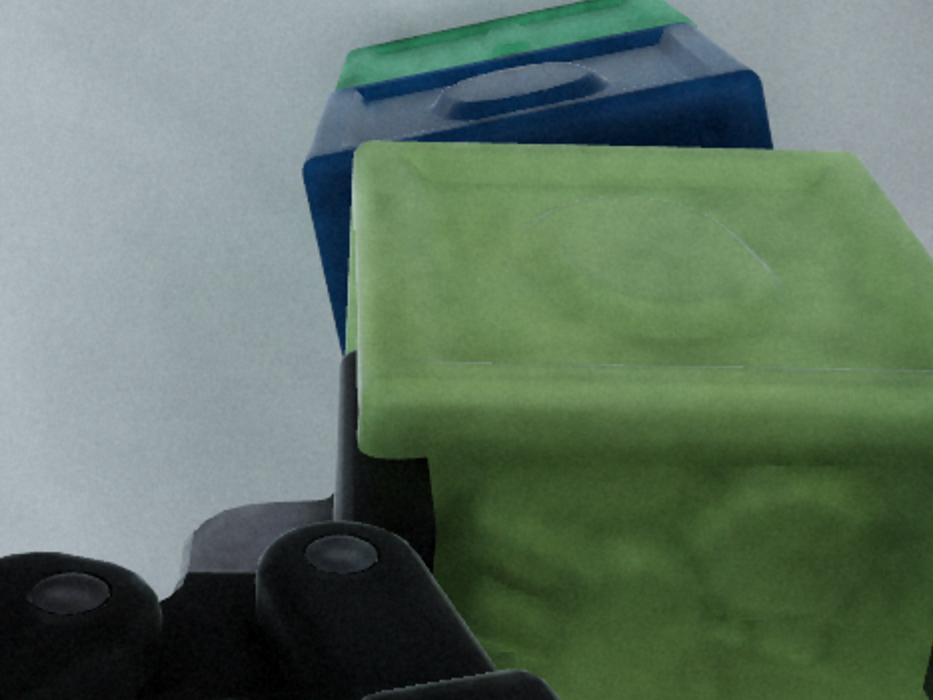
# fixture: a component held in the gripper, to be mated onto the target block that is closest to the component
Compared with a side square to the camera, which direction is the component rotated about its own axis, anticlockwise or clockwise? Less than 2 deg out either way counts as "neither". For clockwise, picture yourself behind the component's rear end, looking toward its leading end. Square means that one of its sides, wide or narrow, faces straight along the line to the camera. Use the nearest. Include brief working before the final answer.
Across its leading end, its midline runs from x=342, y=358 to x=826, y=369
Square to the camera, that would run from x=352, y=424 to x=824, y=301
So it's rolled about 18° clockwise
Answer: clockwise

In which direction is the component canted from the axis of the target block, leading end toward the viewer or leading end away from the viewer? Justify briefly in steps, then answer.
If it were straight, the component would be seen about 18° from end-on
It's seen about 30° from end-on
Its rear end leans 30 - 18 = 12° away from the viewer, so its leading end points toward the viewer
Answer: toward

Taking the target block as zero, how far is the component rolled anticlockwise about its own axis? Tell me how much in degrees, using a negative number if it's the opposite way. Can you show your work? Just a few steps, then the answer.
Across its leading end, its midline runs from x=342, y=358 to x=826, y=369
Matched to the target block, that would run from x=348, y=409 to x=827, y=317
So it's rolled about 14° clockwise
Answer: -14

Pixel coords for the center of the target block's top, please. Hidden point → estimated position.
x=571, y=341

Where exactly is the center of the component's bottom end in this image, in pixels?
x=585, y=363

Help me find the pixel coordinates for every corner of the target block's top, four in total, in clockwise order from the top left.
x=297, y=161, x=762, y=68, x=839, y=517, x=393, y=596

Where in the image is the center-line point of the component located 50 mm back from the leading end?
x=663, y=646

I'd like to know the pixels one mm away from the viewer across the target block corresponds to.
8.2

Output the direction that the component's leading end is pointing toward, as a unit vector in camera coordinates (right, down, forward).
[-0.01, -0.38, 0.92]

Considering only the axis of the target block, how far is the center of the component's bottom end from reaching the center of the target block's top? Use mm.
8.6 mm

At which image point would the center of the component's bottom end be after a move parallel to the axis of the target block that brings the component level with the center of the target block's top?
x=578, y=341

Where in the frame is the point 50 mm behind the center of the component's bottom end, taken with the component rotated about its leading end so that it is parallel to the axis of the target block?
x=635, y=540

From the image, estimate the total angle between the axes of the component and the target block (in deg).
12 deg
